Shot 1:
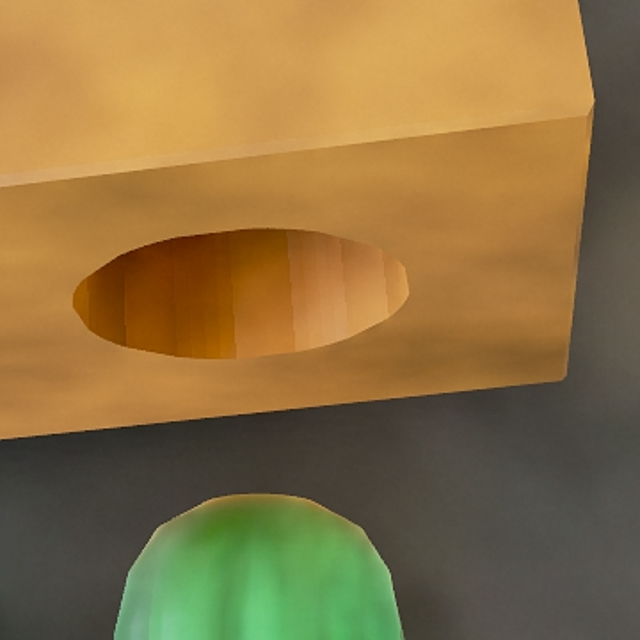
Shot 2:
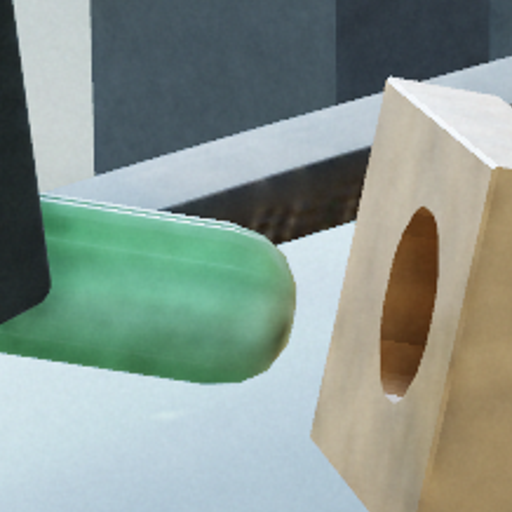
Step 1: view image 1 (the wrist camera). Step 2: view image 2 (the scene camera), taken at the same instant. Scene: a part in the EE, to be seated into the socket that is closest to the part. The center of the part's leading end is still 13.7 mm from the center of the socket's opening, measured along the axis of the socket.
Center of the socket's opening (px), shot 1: (242, 299)
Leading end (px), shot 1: (259, 501)
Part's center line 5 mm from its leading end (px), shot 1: (259, 574)
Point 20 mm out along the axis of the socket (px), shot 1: (259, 581)
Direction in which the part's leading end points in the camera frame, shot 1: [0.00, -0.93, 0.37]
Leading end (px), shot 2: (292, 315)
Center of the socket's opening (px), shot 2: (408, 304)
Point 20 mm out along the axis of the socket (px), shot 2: (248, 277)
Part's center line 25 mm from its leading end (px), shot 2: (87, 283)
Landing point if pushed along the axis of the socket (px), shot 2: (401, 333)
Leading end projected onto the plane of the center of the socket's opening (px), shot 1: (247, 318)

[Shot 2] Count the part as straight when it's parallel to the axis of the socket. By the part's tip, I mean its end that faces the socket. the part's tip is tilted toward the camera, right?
yes

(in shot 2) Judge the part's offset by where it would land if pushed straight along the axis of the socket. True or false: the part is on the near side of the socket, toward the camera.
False

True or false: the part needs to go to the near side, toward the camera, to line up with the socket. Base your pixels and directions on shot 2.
True

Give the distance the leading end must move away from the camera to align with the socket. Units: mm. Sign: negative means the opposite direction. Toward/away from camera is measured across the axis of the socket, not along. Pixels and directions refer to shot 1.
-3.7
